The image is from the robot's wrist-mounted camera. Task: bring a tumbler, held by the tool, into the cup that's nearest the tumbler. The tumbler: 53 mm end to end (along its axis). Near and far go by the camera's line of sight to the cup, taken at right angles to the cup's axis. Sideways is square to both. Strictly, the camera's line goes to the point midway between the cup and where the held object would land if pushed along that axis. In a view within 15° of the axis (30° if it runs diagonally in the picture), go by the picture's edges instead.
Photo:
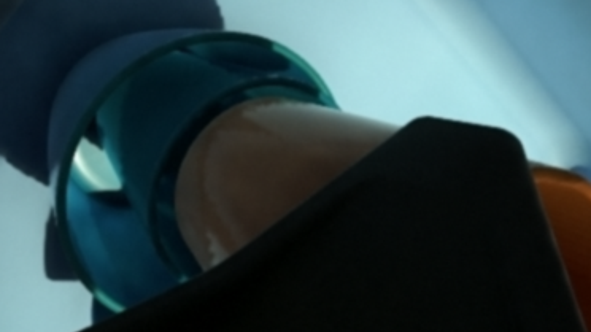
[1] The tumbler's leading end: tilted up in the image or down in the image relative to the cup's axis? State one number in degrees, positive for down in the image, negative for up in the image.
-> 1.4
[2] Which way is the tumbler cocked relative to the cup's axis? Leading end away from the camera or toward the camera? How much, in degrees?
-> toward, 0.9 degrees
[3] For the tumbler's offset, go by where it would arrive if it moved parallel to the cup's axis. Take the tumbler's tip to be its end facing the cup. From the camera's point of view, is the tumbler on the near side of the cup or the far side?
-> The near side.
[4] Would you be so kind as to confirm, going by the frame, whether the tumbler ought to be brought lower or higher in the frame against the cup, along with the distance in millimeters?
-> Lower, 1 mm
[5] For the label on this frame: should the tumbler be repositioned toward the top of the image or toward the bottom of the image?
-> Bottom
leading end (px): (258, 184)
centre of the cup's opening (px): (262, 193)
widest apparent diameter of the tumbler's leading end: 185 px
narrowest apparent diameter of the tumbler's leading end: 149 px
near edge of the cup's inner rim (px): (185, 133)
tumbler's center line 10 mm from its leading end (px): (289, 206)
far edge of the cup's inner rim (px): (328, 244)
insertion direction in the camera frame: [-0.47, -0.27, 0.84]
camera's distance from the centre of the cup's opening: 12.4 cm
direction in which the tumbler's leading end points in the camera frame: [-0.50, -0.26, 0.83]
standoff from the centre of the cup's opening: 4 mm
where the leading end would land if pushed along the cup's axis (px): (247, 176)
